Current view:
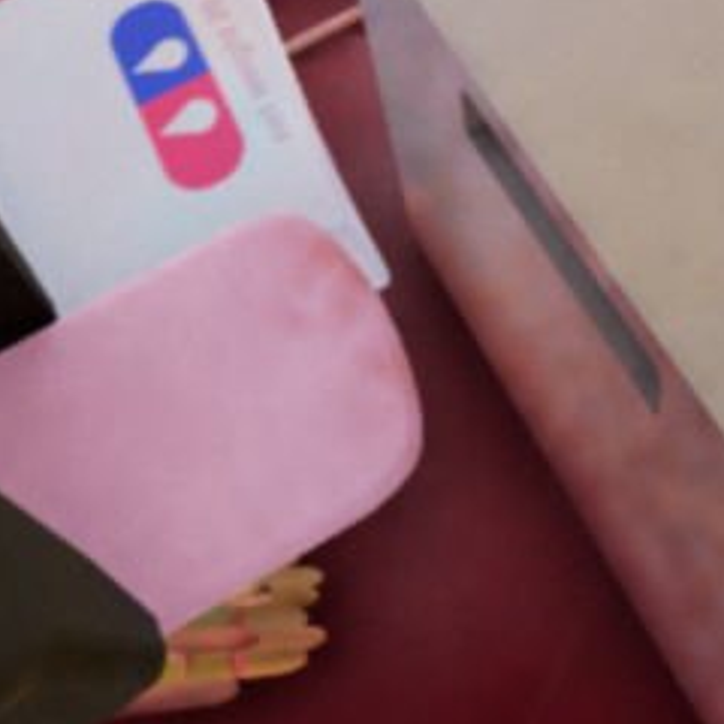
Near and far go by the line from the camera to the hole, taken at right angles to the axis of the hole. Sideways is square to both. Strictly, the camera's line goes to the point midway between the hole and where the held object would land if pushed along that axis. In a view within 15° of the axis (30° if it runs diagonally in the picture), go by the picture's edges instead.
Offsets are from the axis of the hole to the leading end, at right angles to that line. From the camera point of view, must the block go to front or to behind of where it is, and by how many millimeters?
To front, 14.5 mm
